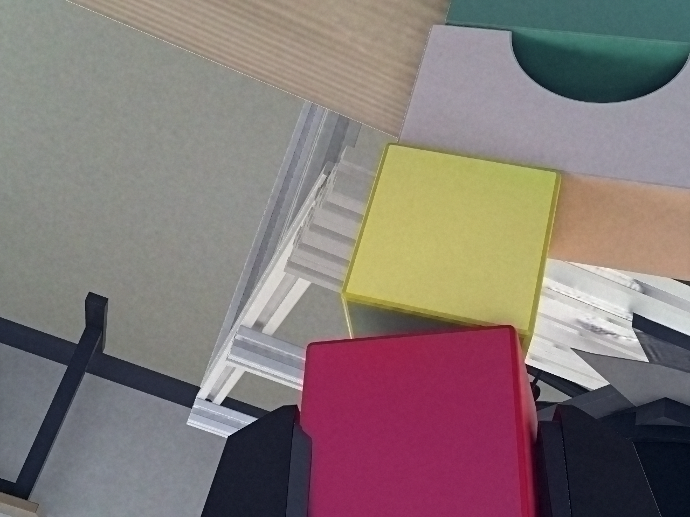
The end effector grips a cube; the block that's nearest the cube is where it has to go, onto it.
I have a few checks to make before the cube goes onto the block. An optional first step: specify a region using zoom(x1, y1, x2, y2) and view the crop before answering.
zoom(230, 97, 650, 517)
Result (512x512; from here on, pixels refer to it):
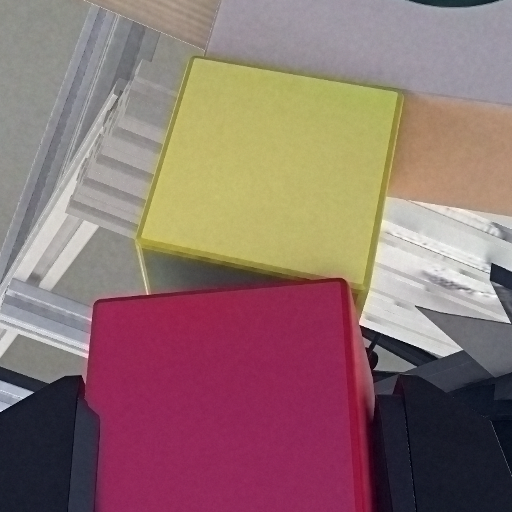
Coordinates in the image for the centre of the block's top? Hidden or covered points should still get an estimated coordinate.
(246, 311)
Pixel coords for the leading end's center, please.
(240, 337)
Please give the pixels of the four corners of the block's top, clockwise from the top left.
(130, 242), (370, 292), (345, 371), (150, 326)
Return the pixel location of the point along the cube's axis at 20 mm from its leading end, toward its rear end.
(240, 494)
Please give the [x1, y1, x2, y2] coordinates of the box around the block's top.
[130, 242, 370, 371]
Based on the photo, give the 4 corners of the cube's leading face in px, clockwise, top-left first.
(90, 296), (348, 273), (373, 374), (155, 387)
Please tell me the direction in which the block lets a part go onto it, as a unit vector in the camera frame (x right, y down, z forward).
[0.26, -0.86, 0.43]
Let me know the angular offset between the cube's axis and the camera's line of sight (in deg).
65°
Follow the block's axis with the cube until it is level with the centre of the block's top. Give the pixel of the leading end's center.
(249, 298)
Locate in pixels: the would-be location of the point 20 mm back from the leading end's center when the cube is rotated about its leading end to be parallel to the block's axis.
(203, 493)
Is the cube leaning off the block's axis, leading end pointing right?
No
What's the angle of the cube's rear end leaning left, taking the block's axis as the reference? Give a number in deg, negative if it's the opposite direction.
-12
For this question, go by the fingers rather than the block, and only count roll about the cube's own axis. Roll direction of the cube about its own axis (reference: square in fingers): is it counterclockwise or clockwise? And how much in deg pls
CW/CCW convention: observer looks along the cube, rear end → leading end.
Counterclockwise, 12°
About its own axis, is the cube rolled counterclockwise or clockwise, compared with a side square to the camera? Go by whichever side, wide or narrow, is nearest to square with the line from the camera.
Counterclockwise
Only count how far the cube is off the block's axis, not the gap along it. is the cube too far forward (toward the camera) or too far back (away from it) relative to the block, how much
too far forward, 4.9 mm
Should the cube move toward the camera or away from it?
away
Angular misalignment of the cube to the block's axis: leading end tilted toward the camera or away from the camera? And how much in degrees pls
Away, 7°
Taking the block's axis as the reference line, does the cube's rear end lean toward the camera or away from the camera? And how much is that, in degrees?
Toward, 7°
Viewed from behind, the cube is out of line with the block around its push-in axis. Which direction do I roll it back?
Clockwise
